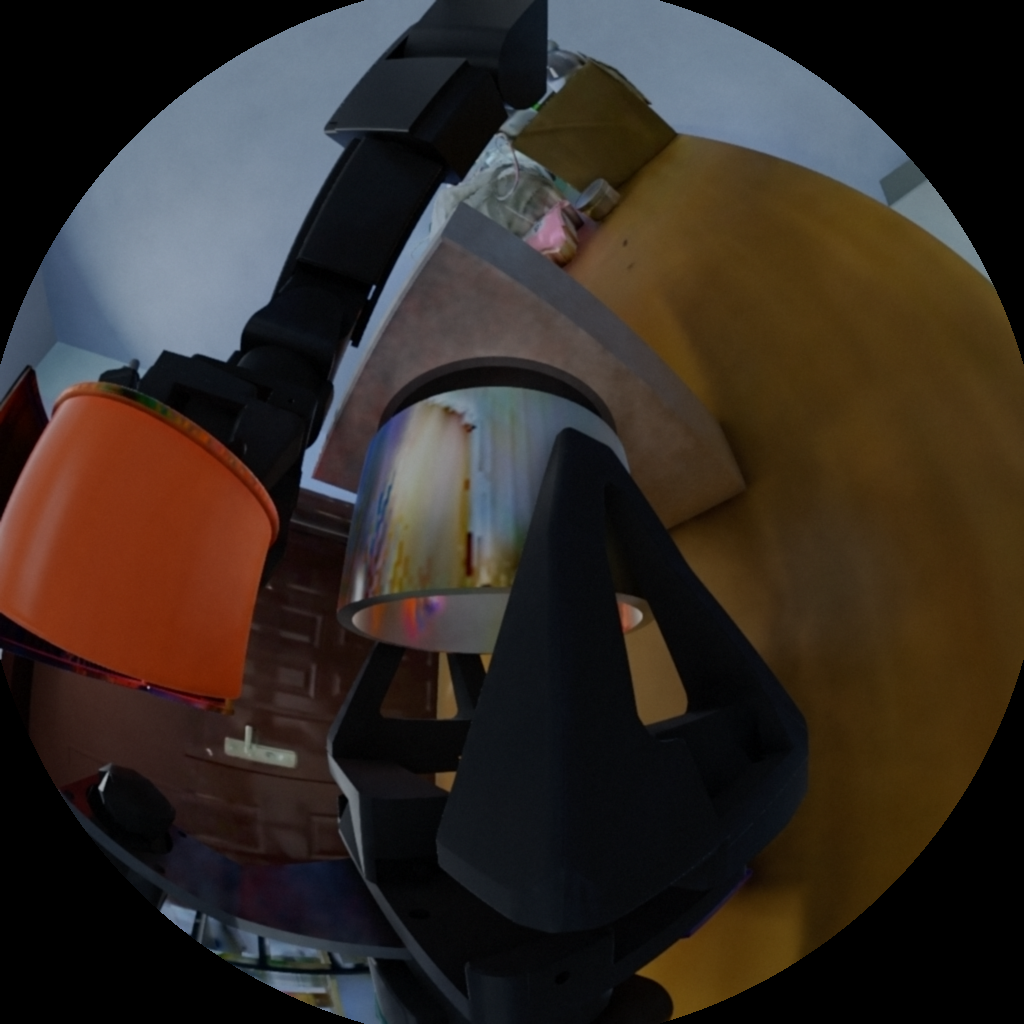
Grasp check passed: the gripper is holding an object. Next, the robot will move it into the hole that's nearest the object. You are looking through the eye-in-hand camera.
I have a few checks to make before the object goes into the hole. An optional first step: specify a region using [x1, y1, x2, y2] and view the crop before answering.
[210, 160, 730, 680]
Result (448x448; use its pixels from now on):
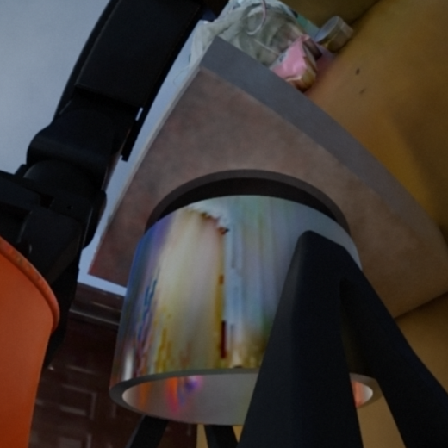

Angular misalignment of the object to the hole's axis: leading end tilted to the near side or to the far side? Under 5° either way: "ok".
ok

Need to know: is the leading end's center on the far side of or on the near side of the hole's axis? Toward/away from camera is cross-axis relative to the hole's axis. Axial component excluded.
Near side

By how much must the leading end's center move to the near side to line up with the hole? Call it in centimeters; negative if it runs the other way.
-1.1

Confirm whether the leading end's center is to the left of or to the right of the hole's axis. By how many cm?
0.0 cm

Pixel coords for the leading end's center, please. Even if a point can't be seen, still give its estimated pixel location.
(246, 281)

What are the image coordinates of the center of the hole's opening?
(247, 255)

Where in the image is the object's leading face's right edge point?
(354, 282)

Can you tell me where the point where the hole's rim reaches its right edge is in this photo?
(340, 257)

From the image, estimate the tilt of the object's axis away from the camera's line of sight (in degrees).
56.4

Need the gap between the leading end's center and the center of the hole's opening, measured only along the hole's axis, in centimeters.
2.2
